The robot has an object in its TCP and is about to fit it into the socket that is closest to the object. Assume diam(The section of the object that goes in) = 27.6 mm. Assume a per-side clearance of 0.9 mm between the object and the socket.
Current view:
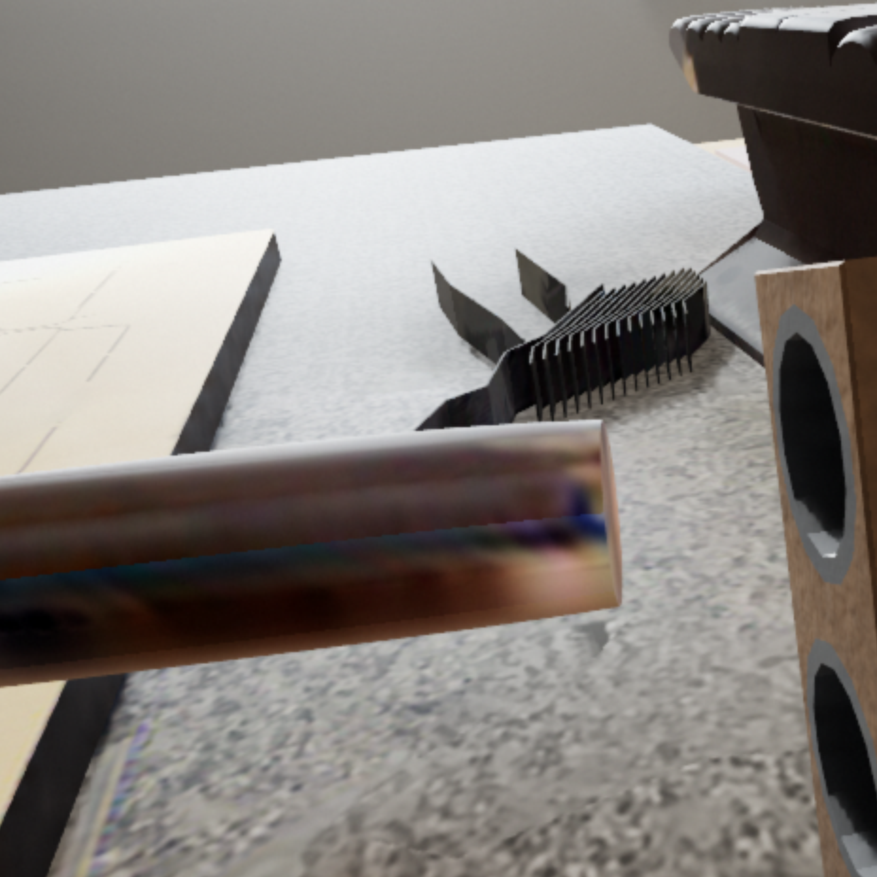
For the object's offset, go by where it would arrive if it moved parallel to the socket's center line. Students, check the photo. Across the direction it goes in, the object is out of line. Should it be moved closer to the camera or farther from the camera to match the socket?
Closer

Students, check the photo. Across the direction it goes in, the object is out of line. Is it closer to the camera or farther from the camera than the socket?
Farther

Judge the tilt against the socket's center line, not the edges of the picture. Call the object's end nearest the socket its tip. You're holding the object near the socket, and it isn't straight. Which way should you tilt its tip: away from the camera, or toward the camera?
away

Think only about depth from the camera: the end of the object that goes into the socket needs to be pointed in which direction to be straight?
Away from the camera

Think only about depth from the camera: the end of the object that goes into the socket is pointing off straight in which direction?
Toward the camera

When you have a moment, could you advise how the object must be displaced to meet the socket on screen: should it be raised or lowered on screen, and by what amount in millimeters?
Raised, 5 mm

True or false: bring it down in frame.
False

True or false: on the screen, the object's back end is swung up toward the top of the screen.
True

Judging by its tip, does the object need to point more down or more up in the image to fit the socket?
up

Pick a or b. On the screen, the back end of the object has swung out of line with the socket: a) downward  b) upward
b
